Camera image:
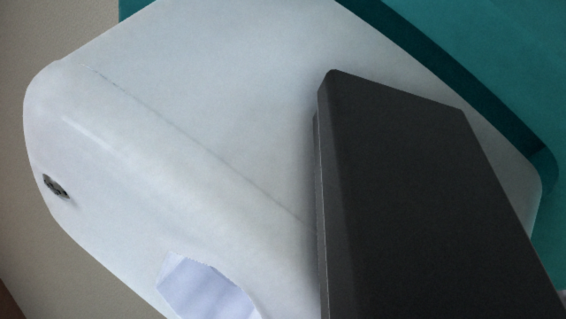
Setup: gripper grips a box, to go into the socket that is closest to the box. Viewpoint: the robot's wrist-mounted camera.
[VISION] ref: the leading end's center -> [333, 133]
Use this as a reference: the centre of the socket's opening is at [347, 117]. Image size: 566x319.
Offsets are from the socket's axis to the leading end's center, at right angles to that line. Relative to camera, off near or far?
Far

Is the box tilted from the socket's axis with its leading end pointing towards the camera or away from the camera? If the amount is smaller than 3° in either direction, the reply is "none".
Away

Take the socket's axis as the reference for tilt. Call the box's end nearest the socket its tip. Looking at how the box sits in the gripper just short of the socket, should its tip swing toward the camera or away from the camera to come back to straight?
Its tip should swing 4° toward the camera.

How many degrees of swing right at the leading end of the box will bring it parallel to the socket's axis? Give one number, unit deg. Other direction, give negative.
2

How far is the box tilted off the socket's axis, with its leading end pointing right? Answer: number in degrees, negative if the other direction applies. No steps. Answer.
-2
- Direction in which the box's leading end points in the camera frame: [0.52, -0.65, 0.55]
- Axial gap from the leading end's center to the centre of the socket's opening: 5 mm
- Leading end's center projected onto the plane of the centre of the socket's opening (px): [345, 118]
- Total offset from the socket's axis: 1 mm
